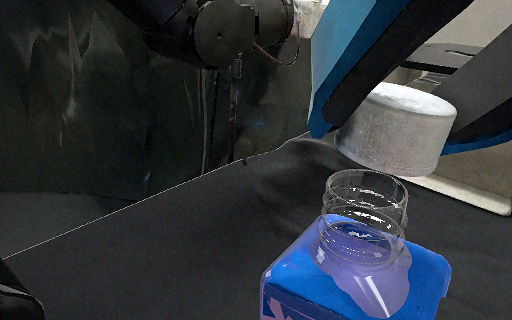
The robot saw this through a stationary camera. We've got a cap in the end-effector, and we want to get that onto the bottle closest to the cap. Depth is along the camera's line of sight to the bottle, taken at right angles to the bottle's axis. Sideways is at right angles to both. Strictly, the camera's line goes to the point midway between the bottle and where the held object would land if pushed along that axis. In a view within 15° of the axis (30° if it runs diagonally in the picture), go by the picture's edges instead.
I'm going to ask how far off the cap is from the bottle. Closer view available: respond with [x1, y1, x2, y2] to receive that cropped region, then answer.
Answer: [270, 60, 430, 220]
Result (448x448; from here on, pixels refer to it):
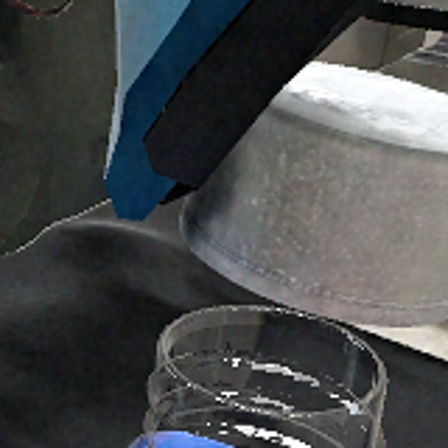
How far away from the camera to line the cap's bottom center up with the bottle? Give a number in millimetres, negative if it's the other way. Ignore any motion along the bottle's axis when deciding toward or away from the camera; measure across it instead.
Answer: -2
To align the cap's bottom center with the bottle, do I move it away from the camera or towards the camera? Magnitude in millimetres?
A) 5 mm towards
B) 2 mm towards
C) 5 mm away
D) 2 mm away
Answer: B
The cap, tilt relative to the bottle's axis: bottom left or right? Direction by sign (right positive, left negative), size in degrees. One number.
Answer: -7
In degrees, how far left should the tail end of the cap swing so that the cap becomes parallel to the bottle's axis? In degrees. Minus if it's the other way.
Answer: 7
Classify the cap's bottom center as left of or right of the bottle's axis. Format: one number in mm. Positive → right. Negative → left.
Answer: 4
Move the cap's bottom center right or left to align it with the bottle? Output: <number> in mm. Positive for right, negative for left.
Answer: -4
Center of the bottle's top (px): (269, 353)
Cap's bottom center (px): (315, 254)
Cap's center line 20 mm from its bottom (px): (362, 125)
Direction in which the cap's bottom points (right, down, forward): [-0.14, 0.87, 0.48]
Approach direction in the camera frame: [-0.01, 0.89, 0.46]
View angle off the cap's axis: 68°
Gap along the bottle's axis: 17 mm
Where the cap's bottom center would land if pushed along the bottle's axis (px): (295, 352)
